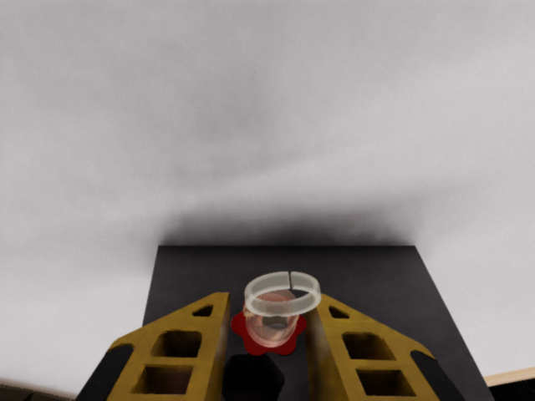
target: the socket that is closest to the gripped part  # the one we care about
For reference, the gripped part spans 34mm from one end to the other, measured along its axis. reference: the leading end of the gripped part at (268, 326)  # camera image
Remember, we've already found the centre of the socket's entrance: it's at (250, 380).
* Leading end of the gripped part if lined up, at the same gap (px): (255, 344)
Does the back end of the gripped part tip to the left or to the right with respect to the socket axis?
Right
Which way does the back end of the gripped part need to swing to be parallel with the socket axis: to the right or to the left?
Left
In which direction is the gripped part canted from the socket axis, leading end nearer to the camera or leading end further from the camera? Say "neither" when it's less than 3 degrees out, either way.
Further
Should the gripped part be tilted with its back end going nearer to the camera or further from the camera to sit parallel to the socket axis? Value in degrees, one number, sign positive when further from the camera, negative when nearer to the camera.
9
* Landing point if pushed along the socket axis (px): (261, 364)
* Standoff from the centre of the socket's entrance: 28 mm
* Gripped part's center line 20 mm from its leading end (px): (280, 301)
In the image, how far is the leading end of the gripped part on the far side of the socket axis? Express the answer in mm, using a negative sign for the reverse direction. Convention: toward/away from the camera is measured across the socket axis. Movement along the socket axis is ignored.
7
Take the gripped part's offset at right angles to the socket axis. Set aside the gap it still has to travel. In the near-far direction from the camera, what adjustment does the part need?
Move it nearer the camera.
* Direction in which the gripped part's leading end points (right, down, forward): [-0.17, 0.63, 0.76]
